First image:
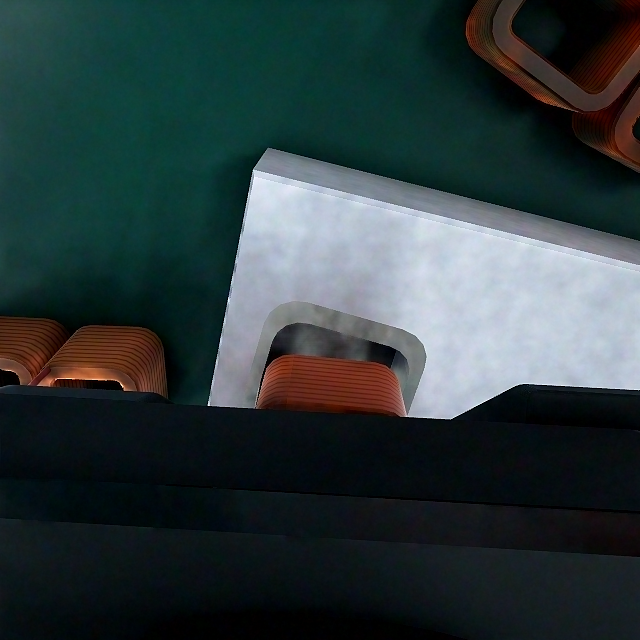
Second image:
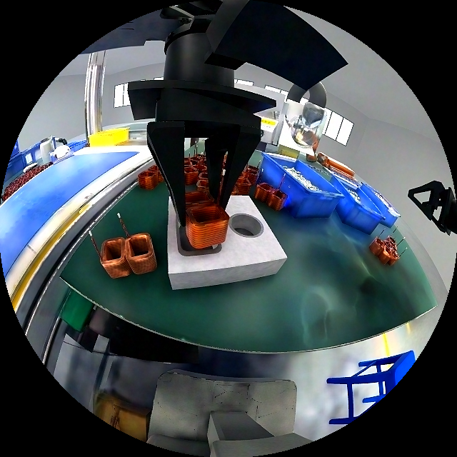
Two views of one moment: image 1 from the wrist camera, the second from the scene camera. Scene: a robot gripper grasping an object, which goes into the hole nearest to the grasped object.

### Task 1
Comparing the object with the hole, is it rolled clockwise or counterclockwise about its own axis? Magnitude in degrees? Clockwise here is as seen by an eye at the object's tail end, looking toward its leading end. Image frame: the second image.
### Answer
Counterclockwise, 11°

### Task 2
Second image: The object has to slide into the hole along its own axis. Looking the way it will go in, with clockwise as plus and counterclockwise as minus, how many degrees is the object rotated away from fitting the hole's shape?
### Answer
-11°

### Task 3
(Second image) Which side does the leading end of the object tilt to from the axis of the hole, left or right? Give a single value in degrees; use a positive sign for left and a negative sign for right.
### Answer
-1

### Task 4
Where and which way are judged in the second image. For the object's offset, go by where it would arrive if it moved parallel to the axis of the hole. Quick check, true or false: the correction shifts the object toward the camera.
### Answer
False

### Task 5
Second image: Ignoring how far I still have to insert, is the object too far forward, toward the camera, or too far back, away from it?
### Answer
It's too far forward.

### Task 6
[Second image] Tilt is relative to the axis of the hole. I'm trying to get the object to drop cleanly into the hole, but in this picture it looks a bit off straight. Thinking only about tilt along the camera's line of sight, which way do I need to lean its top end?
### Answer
Toward the camera

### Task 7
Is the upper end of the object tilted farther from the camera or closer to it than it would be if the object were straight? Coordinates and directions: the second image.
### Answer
farther

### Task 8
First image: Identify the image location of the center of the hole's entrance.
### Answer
(317, 435)

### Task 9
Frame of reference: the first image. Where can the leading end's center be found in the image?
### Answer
(325, 461)

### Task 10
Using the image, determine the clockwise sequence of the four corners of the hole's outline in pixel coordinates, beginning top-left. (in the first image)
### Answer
(274, 316), (417, 349), (353, 535), (230, 510)

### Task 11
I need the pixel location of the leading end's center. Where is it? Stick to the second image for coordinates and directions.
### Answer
(199, 226)

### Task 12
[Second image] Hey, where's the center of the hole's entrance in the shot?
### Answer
(196, 227)

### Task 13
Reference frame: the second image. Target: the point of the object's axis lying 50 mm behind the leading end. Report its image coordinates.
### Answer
(203, 172)

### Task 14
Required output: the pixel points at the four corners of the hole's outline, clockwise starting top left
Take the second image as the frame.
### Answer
(178, 210), (207, 209), (219, 248), (180, 252)

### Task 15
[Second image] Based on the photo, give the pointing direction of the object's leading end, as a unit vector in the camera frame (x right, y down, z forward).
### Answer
[-0.14, 0.78, 0.61]

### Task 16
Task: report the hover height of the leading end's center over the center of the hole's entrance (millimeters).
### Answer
4 mm

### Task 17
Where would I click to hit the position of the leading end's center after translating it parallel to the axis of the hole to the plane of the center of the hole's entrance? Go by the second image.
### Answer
(199, 229)

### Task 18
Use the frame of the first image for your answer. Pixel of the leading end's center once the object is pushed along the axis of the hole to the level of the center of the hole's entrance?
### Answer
(326, 449)

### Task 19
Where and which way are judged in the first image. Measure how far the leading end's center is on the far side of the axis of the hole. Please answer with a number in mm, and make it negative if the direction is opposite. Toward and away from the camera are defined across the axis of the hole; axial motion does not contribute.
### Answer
4
